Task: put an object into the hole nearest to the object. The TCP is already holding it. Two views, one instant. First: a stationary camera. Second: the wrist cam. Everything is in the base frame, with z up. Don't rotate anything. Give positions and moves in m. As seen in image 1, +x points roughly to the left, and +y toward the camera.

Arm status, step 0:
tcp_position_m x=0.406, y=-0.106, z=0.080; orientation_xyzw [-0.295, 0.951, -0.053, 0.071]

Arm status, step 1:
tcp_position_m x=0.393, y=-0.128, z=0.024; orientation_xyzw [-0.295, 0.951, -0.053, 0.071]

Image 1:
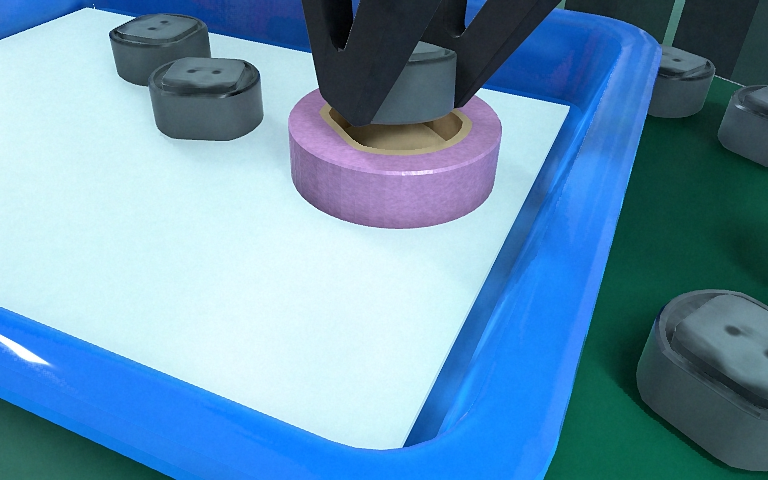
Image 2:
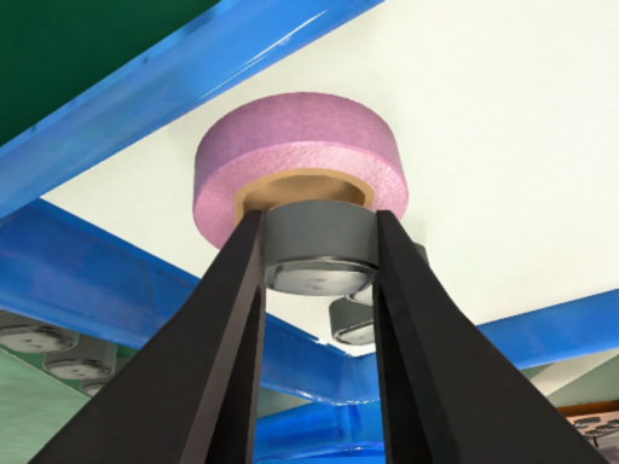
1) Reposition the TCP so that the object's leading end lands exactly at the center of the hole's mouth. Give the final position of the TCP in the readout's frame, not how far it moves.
x=0.391, y=-0.132, z=0.020

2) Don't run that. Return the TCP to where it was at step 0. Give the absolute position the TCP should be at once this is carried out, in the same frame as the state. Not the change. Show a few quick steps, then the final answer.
Now at x=0.393, y=-0.128, z=0.024
Move by x=0.013, y=0.022, z=0.056
x: 0.393 + 0.013 = 0.406
y: -0.128 + 0.022 = -0.106
z: 0.024 + 0.056 = 0.080
Answer: x=0.406, y=-0.106, z=0.080

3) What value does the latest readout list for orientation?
[-0.295, 0.951, -0.053, 0.071]
